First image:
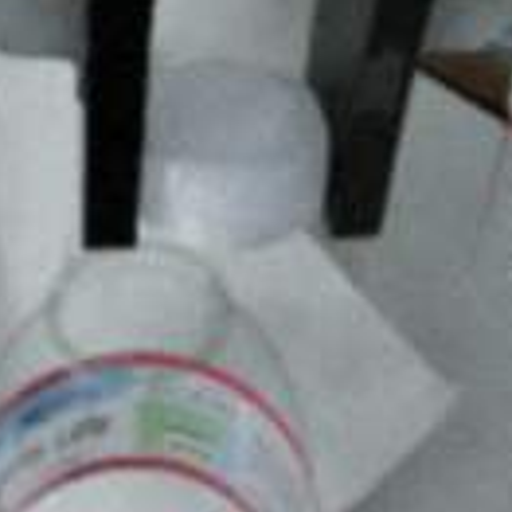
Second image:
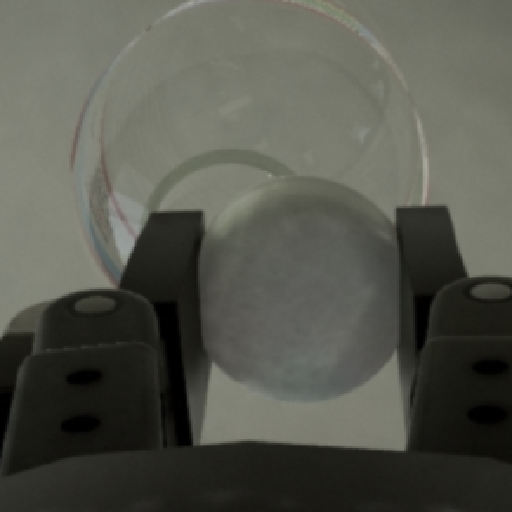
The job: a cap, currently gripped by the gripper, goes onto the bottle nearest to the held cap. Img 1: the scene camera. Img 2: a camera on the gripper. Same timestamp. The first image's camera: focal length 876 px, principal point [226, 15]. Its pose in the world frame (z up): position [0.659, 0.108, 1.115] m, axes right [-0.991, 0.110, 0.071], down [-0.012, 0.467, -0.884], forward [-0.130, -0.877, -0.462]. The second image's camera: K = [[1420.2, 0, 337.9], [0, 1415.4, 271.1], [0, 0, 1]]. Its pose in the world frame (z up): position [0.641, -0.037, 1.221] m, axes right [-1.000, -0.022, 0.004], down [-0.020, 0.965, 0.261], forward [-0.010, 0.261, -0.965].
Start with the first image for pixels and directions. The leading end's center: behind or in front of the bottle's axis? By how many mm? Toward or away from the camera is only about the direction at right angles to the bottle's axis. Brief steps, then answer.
The first image: leading end at [222, 180], bottle at [142, 250]
The second image: leading end at [301, 278], bottle at [227, 260]
Let g be the gap along the axis, d the offset away from the first image's camera, and s the offset to the right in the first image
s ≈ 10.5 mm
In the first image it looks 9.5 mm out along the axis: 0.73 g + 0.68 d - 0.04 s = 9.5
In the second image it looks -0.3 mm out along the axis: 0.26 g - 0.95 d - 0.15 s = -0.3
Solving: g = 11.8 mm, d = 1.9 mm
=> Behind, 1.9 mm

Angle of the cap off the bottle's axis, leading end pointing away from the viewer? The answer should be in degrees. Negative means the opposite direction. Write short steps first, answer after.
Leading end at [222, 180]
10 mm back along its center line: [227, 120]
If it were straight, that would be at [227, 119]
The difference has a component of 0.7 px toward the viewer
At about 4.3 px/mm, that's 0.7 / 4.3 = 0.2 mm
Its tail end leans asin(0.2 / 10) = 1° that way, so its leading end points away from the viewer
=> 1
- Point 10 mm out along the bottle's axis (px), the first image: [144, 194]
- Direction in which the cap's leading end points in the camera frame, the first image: [-0.07, 0.88, 0.48]
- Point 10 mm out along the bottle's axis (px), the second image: [222, 278]
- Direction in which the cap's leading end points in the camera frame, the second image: [0.00, -0.28, 0.96]
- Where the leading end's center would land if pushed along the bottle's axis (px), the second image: [303, 256]
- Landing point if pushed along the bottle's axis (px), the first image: [216, 245]

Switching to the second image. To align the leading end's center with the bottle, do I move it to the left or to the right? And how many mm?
Left, 10.7 mm
